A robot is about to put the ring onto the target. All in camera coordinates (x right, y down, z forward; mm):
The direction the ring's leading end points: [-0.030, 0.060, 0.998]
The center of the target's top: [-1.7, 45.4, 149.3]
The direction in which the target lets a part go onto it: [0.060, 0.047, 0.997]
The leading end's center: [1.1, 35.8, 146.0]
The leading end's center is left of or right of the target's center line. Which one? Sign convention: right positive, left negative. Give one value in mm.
3.0
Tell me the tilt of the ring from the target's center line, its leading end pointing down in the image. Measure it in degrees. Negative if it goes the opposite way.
1
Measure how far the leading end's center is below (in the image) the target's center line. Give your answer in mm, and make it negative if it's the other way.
-9.5
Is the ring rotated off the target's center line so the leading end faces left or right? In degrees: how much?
5° left
